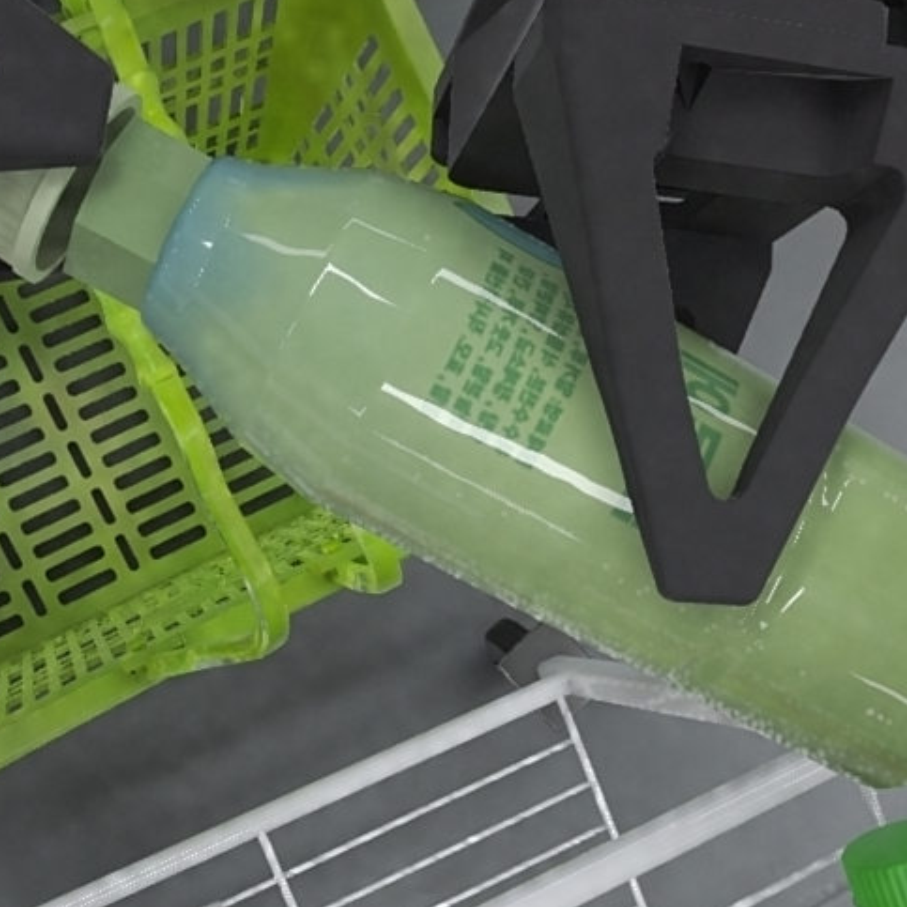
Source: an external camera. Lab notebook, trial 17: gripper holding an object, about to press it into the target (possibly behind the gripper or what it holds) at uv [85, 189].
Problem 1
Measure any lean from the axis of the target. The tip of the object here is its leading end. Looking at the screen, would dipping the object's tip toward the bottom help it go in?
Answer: No
